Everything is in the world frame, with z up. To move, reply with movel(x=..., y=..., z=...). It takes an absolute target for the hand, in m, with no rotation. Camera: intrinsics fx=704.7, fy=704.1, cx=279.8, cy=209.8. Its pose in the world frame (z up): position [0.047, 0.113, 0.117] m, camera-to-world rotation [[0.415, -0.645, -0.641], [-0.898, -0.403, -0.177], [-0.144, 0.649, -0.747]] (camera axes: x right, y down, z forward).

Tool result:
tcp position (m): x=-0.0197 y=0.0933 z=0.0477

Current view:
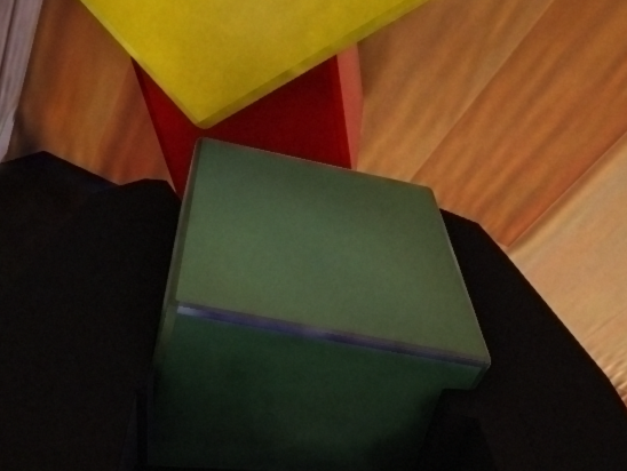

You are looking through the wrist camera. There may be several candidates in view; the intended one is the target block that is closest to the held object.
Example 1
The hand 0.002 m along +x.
movel(x=-0.0177, y=0.0933, z=0.0477)

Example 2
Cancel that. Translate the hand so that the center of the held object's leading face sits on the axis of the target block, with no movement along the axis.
movel(x=-0.0214, y=0.1028, z=0.0477)
